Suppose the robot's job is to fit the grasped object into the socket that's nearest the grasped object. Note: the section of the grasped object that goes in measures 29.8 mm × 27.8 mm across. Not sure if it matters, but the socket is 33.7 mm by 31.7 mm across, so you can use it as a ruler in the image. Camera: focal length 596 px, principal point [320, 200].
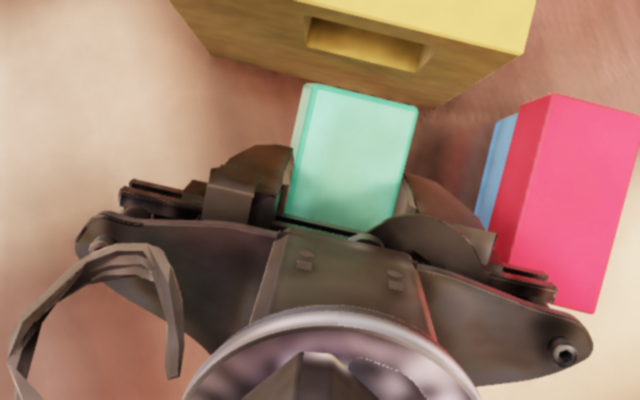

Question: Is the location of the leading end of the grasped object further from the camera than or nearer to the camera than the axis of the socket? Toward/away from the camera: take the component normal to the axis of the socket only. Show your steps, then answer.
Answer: Leading end at [358, 93], socket at [365, 47]
Gap along the axis ≈ 10.5 mm
Pushed straight in, it lands at [367, 57]
Its miss has a component of 10.1 px further from the camera
Scale that way ≈ 0.88 px/mm
Offset = 10.1 / 0.88 = 11.5 mm
Answer: Further
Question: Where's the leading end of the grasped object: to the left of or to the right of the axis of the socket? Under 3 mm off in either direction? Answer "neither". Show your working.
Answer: Leading end at [358, 93], socket at [365, 47]
Gap along the axis ≈ 10.5 mm
Pushed straight in, it lands at [367, 57]
Its miss has a component of 3.9 px to the right
Scale that way ≈ 3.63 px/mm
Offset = 3.9 / 3.63 = 1.1 mm
Answer: neither
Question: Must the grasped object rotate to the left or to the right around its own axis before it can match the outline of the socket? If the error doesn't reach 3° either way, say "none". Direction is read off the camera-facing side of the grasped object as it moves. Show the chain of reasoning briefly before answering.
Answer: Across its leading end, its midline runs from [308, 81] to [407, 105]
Matched to the socket, that would run from [308, 81] to [409, 105]
So it's rolled about 8° to the right
Answer: Left
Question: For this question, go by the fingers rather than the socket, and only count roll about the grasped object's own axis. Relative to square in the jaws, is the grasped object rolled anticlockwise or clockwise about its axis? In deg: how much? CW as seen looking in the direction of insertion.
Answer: 8° clockwise
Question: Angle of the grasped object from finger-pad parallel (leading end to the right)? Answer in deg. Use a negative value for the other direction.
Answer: 0
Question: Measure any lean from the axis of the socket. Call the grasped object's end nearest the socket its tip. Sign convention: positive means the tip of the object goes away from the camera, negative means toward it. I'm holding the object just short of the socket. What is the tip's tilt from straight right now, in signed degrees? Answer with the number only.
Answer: -9
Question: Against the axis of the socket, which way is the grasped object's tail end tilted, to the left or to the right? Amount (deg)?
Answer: 0°
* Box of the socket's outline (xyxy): [303, 14, 440, 73]
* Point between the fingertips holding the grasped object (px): [338, 194]
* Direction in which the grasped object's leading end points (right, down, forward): [0.23, -0.96, -0.17]
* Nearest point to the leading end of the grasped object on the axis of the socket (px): [356, 85]
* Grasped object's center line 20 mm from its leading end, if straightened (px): [342, 161]
